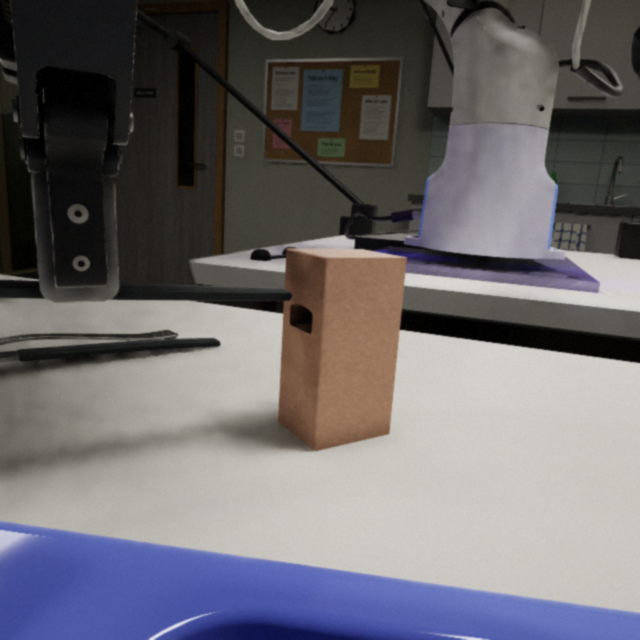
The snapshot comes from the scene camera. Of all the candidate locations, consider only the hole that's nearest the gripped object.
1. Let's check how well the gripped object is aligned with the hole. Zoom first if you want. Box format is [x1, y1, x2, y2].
[210, 230, 370, 390]
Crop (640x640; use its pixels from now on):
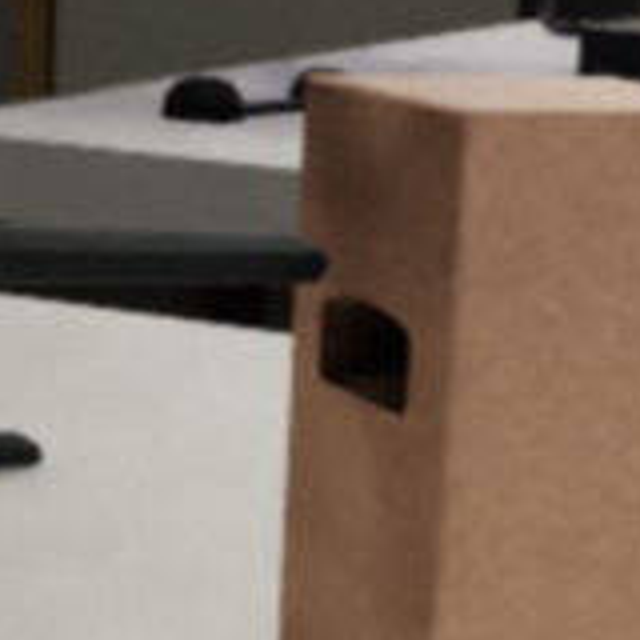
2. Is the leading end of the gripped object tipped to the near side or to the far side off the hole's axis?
near side
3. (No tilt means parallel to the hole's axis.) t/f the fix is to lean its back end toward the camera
true
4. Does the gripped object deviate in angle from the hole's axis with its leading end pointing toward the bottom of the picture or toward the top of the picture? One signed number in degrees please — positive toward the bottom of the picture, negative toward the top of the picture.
+4
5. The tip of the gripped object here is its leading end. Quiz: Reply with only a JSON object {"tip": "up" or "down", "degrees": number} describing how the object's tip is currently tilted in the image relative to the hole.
{"tip": "down", "degrees": 4}
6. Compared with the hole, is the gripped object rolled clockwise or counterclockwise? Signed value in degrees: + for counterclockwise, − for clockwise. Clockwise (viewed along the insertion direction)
-1
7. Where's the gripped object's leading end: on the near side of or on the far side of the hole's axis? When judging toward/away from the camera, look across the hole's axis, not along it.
far side
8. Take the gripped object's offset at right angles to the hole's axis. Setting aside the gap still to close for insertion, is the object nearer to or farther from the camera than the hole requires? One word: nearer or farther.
farther
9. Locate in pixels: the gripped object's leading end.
(312, 255)
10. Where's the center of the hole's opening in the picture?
(363, 349)
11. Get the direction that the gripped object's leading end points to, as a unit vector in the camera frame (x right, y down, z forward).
[0.88, 0.00, 0.48]
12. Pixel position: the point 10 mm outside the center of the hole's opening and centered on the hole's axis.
(272, 356)
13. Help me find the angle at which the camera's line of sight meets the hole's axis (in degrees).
60°
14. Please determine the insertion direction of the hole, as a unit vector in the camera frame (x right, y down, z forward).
[0.84, -0.07, 0.53]
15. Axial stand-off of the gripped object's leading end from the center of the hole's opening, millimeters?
4.3 mm
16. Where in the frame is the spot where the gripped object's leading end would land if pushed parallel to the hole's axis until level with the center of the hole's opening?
(350, 254)
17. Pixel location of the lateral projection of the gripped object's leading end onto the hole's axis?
(324, 352)
